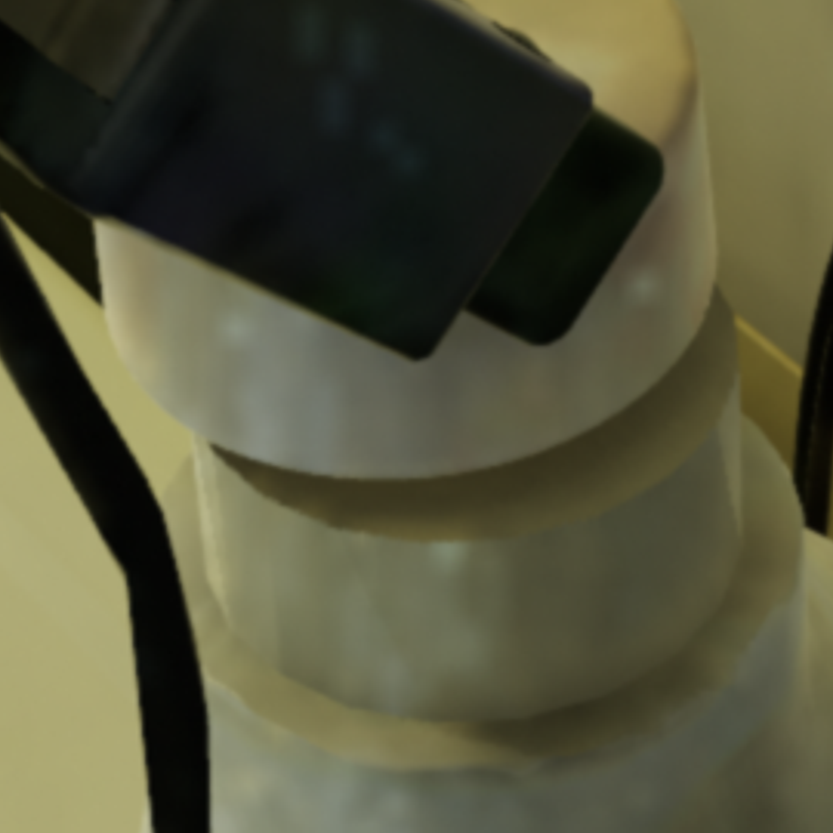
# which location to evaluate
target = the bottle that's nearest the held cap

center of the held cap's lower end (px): (409, 282)

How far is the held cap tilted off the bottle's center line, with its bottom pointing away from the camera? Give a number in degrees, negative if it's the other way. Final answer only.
0
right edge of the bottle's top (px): (739, 335)
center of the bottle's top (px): (460, 355)
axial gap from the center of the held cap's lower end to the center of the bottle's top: 0.0033 m
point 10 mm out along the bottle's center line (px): (455, 277)

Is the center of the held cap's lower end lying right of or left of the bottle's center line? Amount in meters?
0.0045 m left

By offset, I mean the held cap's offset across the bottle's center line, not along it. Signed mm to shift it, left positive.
-4.5 mm

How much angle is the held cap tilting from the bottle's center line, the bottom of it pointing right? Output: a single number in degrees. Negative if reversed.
1
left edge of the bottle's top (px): (182, 374)
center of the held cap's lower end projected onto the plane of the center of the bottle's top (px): (411, 307)
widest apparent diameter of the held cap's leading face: 609 px
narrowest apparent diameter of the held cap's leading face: 389 px
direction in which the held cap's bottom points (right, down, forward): [0.11, 0.72, 0.68]

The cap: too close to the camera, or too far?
Too far

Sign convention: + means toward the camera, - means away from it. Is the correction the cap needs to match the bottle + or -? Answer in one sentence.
The correction is +.
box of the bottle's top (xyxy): [186, 183, 740, 542]
